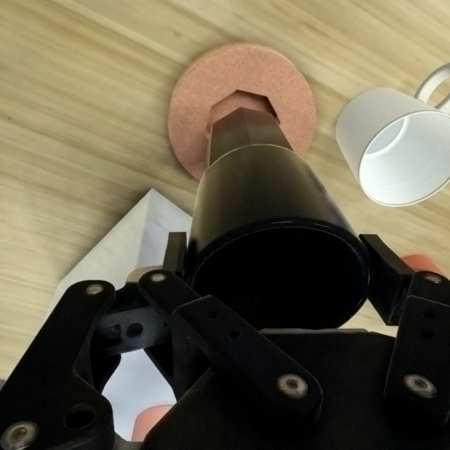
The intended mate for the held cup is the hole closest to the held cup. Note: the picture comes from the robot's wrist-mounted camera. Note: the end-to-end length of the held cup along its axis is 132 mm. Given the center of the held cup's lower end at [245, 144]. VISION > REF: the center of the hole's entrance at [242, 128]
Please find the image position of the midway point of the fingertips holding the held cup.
[268, 245]

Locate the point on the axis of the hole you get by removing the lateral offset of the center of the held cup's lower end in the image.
[249, 154]

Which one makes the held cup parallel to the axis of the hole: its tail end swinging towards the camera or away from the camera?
Towards

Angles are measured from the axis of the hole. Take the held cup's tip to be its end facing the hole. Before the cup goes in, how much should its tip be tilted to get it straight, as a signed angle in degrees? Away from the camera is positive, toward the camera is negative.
+3°

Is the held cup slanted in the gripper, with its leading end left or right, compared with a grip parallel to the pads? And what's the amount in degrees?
Left, 1°

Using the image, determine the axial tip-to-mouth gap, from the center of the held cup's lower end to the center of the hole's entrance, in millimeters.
49 mm

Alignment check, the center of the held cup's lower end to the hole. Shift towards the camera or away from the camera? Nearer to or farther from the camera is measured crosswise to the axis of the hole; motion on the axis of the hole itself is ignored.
Away

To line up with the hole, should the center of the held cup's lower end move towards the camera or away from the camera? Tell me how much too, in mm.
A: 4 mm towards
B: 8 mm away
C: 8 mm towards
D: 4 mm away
B

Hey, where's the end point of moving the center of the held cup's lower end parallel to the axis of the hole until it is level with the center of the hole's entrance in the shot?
[238, 119]

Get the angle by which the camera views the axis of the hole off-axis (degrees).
22°

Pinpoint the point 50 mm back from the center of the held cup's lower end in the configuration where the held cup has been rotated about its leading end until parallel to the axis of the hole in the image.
[254, 181]

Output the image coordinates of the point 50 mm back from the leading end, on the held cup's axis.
[254, 185]

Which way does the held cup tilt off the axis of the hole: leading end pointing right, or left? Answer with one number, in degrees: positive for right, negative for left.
+1
